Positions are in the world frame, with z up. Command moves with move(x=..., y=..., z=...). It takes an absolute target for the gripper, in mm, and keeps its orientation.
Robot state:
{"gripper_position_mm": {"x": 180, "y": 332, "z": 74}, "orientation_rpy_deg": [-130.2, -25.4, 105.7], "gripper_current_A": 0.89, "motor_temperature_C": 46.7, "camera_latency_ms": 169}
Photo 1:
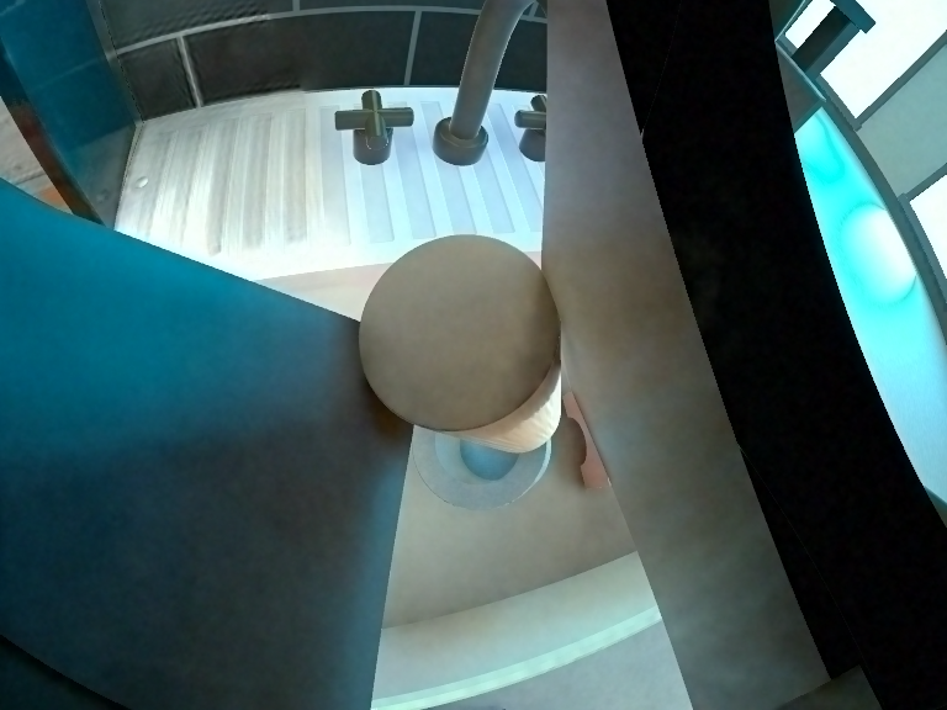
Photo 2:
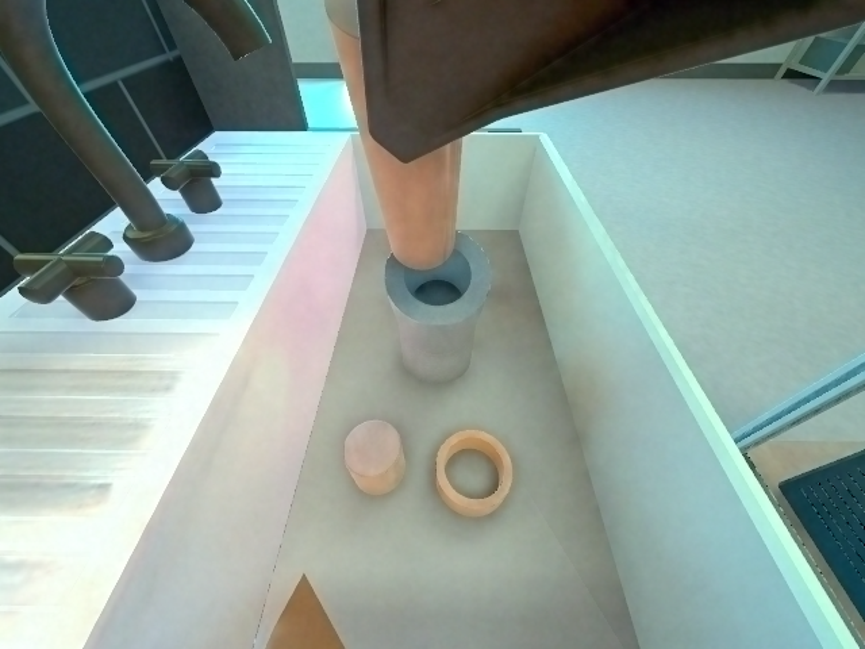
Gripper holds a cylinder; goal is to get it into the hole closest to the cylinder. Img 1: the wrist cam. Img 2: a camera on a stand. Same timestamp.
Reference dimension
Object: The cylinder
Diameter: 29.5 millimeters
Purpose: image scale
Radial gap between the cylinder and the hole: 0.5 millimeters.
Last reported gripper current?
0.89 A
